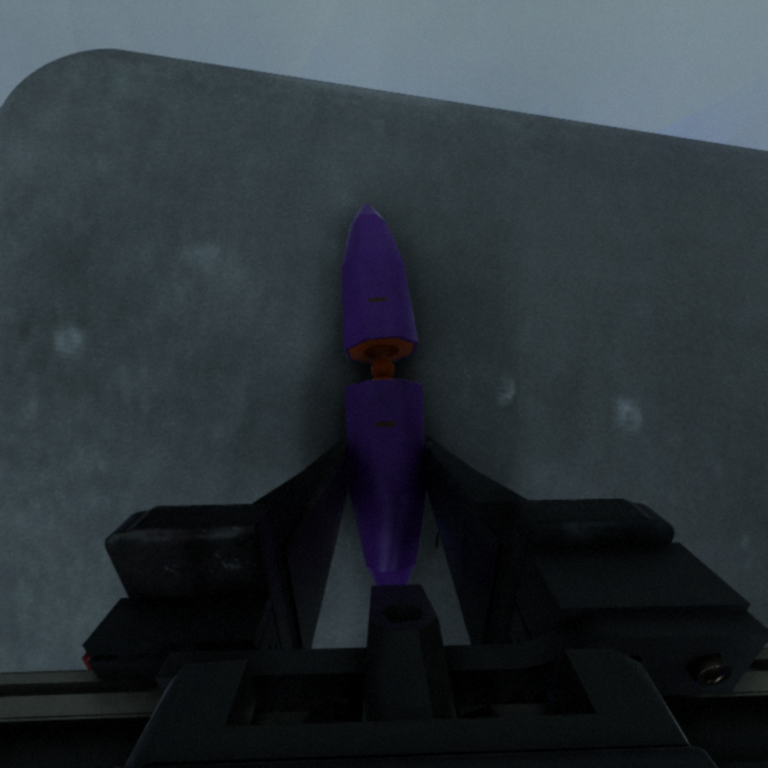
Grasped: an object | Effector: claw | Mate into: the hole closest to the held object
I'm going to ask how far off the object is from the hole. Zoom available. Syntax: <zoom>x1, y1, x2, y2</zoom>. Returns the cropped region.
<zoom>330, 330, 450, 450</zoom>
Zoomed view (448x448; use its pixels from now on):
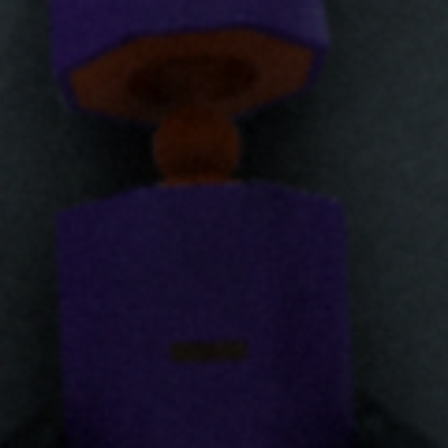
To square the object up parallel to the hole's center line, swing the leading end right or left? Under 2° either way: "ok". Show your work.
Leading end at (194, 106)
30 mm back along its center line: (204, 342)
If it were straight, that would be at (219, 341)
The difference has a component of 14.3 px left
At about 8.3 px/mm, that's 14.3 / 8.3 = 1.7 mm
Its back end leans asin(1.7 / 30) = 3° that way, so its leading end points right
Answer: Left
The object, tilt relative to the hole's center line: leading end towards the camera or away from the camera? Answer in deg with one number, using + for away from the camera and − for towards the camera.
+1
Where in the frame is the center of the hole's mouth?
(191, 80)
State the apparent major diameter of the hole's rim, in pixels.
129 px
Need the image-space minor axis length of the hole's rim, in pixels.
45 px
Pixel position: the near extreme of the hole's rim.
(189, 56)
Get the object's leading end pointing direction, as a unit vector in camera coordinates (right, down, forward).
[-0.04, -0.97, 0.25]
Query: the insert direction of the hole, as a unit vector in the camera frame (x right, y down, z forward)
[-0.10, -0.97, 0.23]
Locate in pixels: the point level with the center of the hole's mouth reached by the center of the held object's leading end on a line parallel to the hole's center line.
(192, 81)
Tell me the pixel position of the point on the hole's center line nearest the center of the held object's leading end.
(194, 105)
